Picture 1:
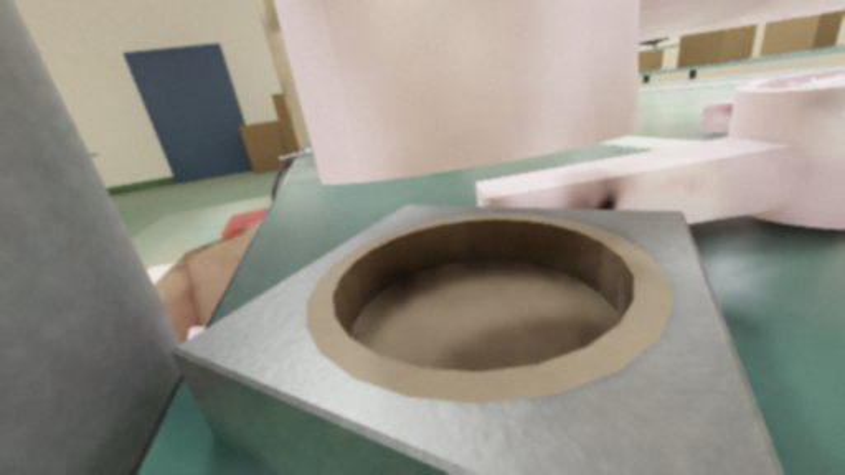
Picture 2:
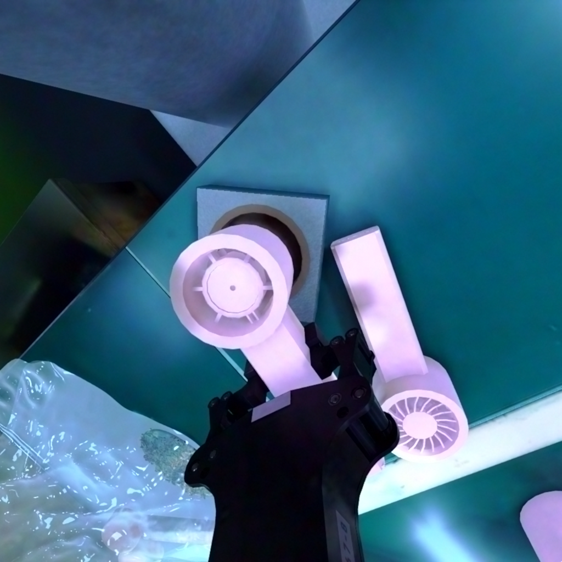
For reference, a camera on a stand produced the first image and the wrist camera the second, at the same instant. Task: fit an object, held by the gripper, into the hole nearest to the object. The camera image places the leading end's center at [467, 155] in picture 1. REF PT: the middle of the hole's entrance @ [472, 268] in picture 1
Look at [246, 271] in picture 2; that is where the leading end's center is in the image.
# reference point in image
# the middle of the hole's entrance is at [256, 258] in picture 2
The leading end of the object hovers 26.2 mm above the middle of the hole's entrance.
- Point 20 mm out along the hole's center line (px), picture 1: [464, 185]
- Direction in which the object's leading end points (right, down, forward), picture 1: [0.17, 0.95, 0.26]
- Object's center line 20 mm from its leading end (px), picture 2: [239, 279]
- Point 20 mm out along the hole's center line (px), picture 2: [248, 266]
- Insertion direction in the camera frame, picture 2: [0.20, -0.33, 0.92]
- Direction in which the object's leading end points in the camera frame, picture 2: [0.11, -0.27, 0.96]
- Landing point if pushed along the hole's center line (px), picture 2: [257, 260]
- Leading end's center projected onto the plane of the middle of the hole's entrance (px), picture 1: [477, 267]

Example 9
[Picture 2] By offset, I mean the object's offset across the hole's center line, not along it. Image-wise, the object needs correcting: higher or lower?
Higher

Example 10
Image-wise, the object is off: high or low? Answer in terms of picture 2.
Low

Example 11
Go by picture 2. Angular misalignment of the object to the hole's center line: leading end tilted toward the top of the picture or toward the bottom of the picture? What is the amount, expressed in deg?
Down, 4 degrees

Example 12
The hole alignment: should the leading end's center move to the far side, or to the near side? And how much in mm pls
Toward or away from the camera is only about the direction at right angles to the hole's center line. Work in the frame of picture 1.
0 mm

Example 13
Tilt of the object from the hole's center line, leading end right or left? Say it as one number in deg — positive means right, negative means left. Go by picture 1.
+2
